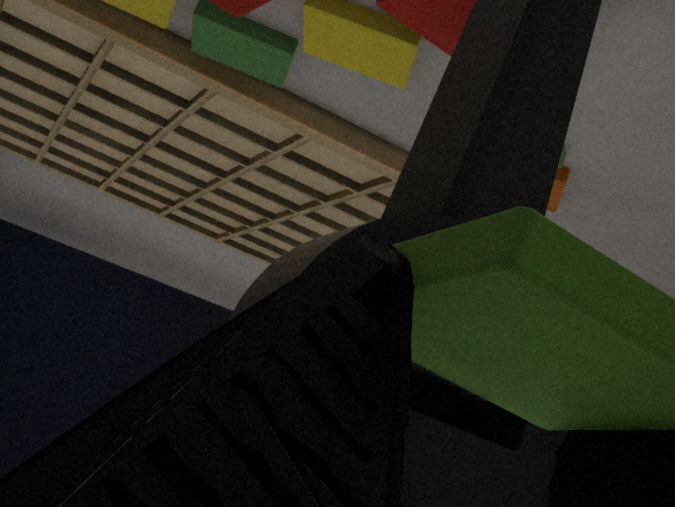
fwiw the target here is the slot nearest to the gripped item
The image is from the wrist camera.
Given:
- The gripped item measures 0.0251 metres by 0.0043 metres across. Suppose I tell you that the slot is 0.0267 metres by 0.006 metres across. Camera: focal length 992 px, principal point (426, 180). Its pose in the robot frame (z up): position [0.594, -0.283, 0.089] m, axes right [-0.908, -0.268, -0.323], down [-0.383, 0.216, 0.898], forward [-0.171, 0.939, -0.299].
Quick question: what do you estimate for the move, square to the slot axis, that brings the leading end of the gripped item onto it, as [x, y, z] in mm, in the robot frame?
[-17.1, 3.0, -0.9]
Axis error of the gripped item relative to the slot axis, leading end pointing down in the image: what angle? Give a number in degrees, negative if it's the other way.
4.7
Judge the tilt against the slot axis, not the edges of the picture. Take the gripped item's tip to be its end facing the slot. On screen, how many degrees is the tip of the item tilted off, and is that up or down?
4.7°, down
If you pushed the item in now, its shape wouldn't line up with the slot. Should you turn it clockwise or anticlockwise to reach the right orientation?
Turn it anticlockwise.
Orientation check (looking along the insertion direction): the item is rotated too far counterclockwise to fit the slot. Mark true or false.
False
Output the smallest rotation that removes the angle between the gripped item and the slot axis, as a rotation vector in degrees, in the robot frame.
[-7, 1, 6]
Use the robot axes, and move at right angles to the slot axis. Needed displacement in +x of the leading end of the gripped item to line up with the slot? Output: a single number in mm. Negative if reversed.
-17.1
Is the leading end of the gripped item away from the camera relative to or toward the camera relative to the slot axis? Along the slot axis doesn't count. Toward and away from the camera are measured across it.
Toward
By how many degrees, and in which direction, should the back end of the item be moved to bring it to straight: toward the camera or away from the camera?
7.5°, toward the camera
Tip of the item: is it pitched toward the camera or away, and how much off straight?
Toward, 7.5°
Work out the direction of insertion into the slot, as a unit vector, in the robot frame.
[0.17, 0.99, 0.00]
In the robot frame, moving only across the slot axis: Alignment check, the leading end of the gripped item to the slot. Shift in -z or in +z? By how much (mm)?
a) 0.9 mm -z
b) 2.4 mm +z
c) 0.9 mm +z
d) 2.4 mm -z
a
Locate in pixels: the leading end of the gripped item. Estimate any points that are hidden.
(442, 350)
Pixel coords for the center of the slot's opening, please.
(436, 392)
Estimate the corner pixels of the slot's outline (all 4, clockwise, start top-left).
(350, 329), (531, 406), (517, 452), (332, 377)
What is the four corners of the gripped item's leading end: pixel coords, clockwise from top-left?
(330, 261), (557, 385), (545, 431), (310, 310)
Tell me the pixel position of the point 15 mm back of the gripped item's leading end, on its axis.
(557, 336)
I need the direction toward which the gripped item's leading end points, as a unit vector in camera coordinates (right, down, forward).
[-0.54, 0.21, 0.82]
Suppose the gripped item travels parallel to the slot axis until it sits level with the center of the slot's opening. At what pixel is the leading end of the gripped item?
(308, 348)
